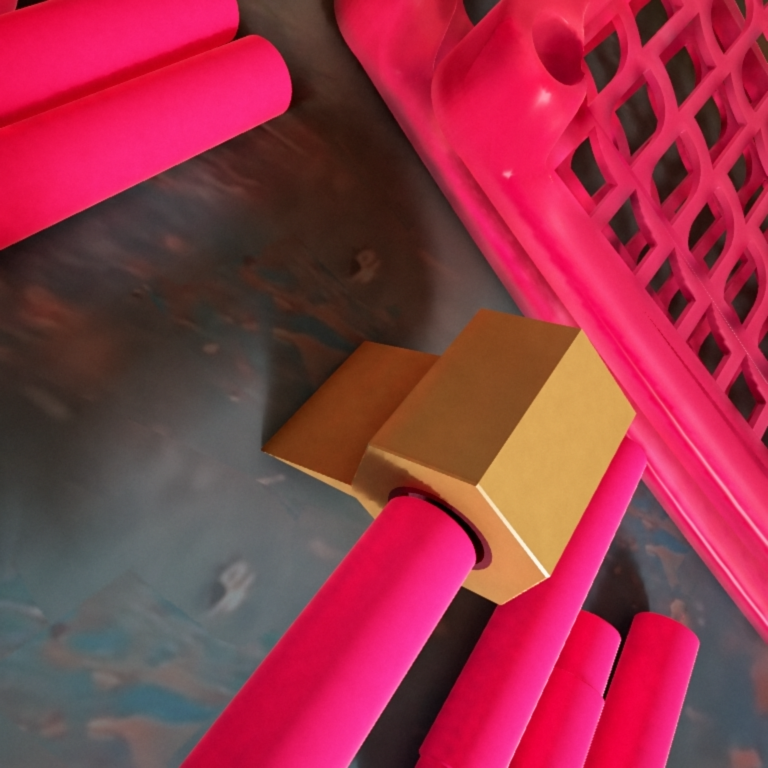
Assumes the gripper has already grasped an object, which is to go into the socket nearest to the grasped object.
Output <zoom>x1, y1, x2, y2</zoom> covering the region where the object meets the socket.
<zoom>220, 308, 680, 768</zoom>
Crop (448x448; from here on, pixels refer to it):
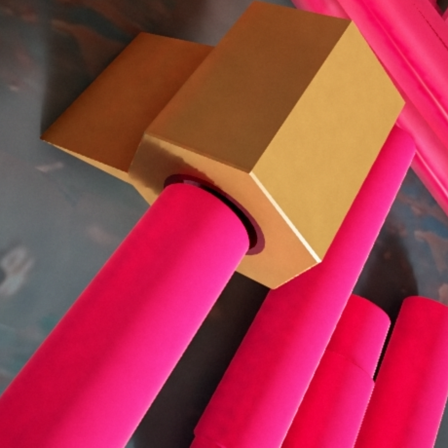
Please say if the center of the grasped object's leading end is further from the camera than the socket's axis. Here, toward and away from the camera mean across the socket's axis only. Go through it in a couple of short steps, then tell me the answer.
Leading end at (204, 219), socket at (212, 215)
Gap along the axis ≈ 4.5 mm
Pushed straight in, it lands at (213, 206)
Its miss has a component of 8.3 px nearer to the camera
Scale that way ≈ 1.62 px/mm
Offset = 8.3 / 1.62 = 5.1 mm
So: no
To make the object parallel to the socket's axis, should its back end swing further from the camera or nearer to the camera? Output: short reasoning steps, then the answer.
If it were straight, the object would be seen about 66° from end-on
It's seen about 62° from end-on
Its back end leans 66 - 62 = 4° nearer to the camera, so its leading end points further from the camera
So: further
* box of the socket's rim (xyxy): [170, 180, 257, 249]
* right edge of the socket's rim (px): (254, 246)
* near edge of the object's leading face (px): (219, 198)
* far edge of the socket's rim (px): (201, 231)
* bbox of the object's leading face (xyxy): [163, 182, 250, 255]
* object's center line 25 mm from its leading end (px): (149, 298)
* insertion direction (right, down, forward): [0.56, -0.64, 0.53]
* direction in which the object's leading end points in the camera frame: [0.56, -0.59, 0.58]
